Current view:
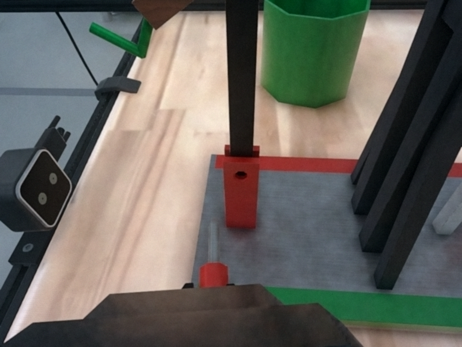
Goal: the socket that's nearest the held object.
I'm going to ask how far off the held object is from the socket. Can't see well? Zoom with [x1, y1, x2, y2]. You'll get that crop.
[160, 140, 290, 270]
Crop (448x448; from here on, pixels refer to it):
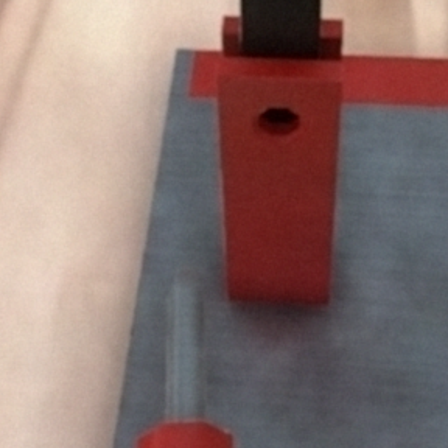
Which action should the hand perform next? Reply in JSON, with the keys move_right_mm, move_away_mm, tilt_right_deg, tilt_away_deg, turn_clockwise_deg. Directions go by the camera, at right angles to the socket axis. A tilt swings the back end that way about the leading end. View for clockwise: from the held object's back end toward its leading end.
{"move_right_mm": 13.5, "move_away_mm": -6.7, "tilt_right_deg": -6, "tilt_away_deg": 4, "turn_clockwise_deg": 0}
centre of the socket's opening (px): (278, 125)
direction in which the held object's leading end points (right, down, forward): [-0.04, -0.69, 0.72]
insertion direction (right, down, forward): [0.07, -0.73, 0.68]
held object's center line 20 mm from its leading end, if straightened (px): (172, 375)
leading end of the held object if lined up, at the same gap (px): (269, 253)
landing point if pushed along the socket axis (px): (202, 142)
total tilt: 7 degrees
